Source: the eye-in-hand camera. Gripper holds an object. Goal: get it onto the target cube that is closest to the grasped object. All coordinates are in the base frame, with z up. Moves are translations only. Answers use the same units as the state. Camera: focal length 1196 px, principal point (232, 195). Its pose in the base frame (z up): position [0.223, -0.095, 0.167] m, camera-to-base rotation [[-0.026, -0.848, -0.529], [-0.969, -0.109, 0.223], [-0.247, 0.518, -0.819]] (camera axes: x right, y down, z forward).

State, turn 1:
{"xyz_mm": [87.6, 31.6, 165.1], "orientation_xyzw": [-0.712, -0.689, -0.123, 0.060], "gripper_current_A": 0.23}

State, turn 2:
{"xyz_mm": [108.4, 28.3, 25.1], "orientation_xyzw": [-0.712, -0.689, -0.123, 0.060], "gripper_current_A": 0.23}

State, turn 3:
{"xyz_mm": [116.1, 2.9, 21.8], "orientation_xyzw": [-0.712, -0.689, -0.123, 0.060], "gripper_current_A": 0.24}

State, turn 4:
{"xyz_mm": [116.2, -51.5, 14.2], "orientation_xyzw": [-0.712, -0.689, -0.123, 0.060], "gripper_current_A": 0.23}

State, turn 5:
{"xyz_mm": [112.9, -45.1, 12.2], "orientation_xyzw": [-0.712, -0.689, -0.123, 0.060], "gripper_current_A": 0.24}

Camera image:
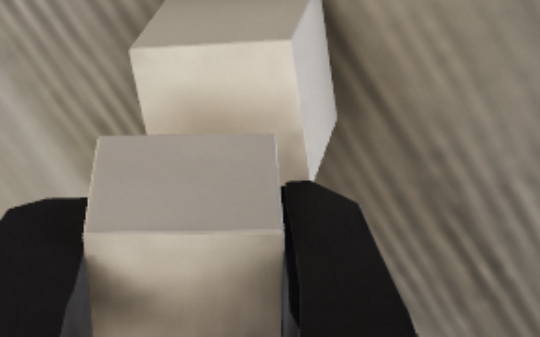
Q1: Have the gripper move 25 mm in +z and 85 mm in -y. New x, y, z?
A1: [112.9, -130.1, 37.2]
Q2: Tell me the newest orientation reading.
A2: [-0.712, -0.689, -0.123, 0.060]
